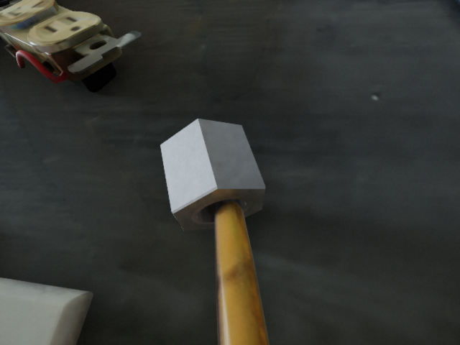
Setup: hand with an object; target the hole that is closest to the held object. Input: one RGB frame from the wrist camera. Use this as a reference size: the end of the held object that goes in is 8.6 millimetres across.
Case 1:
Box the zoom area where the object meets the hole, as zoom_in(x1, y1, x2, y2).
zoom_in(90, 135, 300, 345)
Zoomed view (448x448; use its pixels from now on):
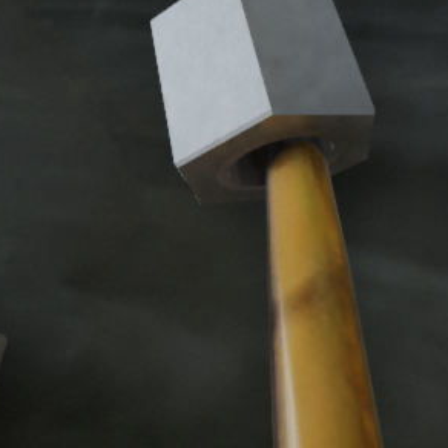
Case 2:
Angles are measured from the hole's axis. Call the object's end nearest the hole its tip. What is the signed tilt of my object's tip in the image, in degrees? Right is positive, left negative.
7.9°
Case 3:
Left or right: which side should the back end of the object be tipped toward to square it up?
Right
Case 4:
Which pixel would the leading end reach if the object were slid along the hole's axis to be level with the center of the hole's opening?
[293, 148]
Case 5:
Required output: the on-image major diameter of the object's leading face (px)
58 px
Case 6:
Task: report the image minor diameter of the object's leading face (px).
37 px
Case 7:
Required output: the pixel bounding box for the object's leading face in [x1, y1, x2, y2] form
[267, 137, 324, 175]
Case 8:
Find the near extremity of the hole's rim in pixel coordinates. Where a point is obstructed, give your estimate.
[275, 141]
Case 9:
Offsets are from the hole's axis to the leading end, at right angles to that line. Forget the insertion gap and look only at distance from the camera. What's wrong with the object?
Too close to the camera.
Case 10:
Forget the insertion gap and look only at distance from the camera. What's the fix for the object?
Move it away from the camera.
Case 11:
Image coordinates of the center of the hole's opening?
[282, 162]
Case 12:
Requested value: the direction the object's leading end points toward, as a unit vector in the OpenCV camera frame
[-0.09, -0.66, 0.74]
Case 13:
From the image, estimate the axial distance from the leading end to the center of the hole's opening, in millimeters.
1 mm
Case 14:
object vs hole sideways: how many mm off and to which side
2 mm, right
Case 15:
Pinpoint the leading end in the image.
[295, 157]
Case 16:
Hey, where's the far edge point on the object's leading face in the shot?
[299, 175]
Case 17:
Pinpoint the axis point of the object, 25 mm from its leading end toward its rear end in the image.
[319, 366]
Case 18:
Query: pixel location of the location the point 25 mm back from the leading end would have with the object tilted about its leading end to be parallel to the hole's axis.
[359, 375]
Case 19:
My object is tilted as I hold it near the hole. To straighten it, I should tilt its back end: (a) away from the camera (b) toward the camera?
a
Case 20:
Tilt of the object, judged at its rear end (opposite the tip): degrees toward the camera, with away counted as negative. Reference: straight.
18.5°
